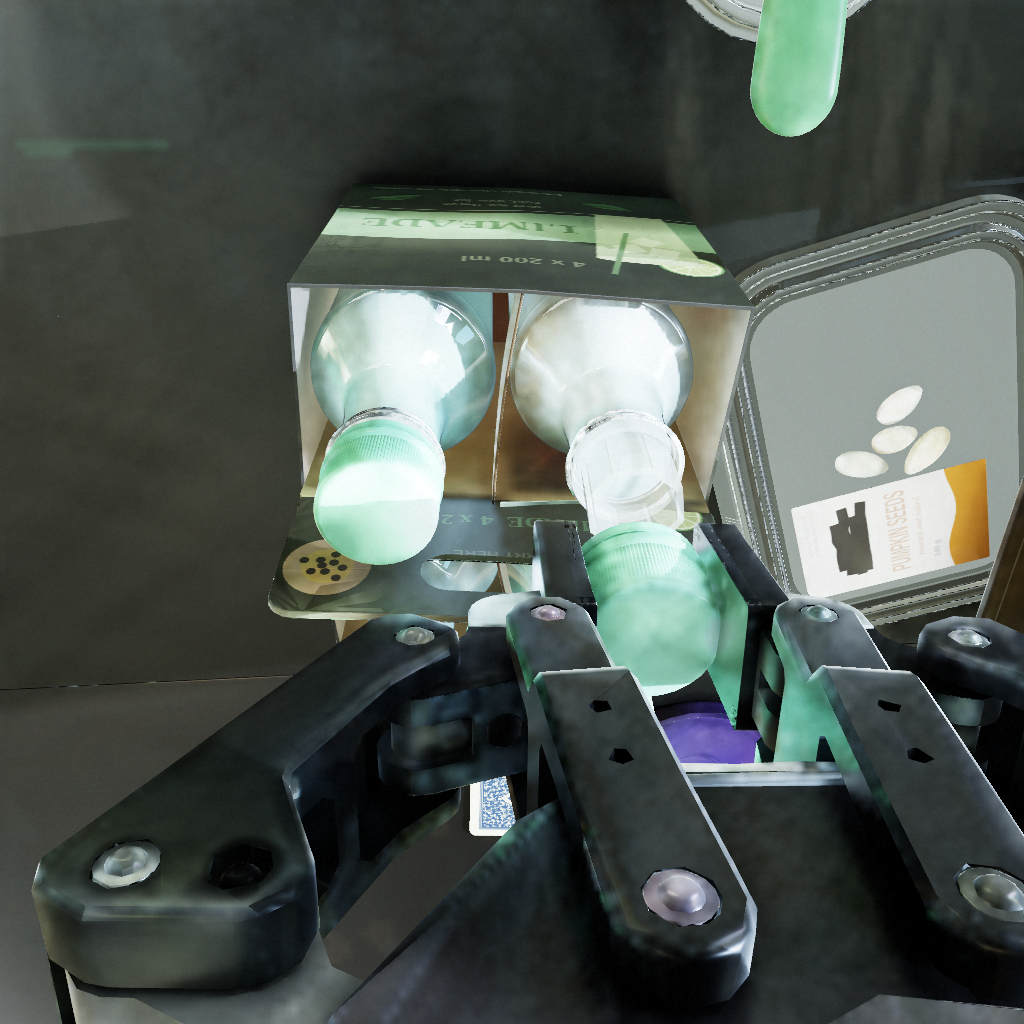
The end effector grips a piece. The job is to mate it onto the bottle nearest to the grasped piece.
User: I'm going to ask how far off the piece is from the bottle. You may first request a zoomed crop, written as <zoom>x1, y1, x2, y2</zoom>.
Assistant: <zoom>490, 390, 800, 700</zoom>
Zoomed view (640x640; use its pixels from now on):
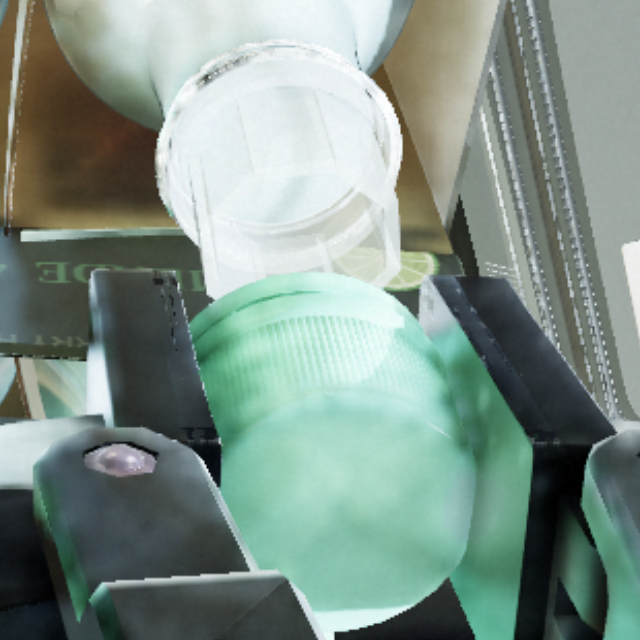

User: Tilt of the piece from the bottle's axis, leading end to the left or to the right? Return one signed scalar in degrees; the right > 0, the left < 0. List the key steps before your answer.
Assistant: Leading end at [297, 389]
10 mm back along its center line: [314, 456]
If it were straight, that would be at [312, 459]
The difference has a component of 2.0 px to the right
At about 11.87 px/mm, that's 2.0 / 11.87 = 0.2 mm
Its back end leans asin(0.2 / 10) = 1° that way, so its leading end points to the left
=> -1

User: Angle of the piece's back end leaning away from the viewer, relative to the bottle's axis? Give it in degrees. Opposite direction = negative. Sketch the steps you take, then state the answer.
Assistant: Leading end at [297, 389]
10 mm back along its center line: [314, 456]
If it were straight, that would be at [312, 459]
The difference has a component of 2.7 px toward the viewer
At about 9.19 px/mm, that's 2.7 / 9.19 = 0.3 mm
Its back end leans asin(0.3 / 10) = 2° that way, so its leading end points away from the viewer
=> -2
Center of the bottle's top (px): [301, 248]
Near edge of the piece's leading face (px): [268, 274]
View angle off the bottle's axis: 33°
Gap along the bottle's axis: 21.6 mm
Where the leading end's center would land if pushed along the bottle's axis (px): [267, 259]
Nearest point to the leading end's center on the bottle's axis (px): [334, 377]
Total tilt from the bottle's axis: 2°
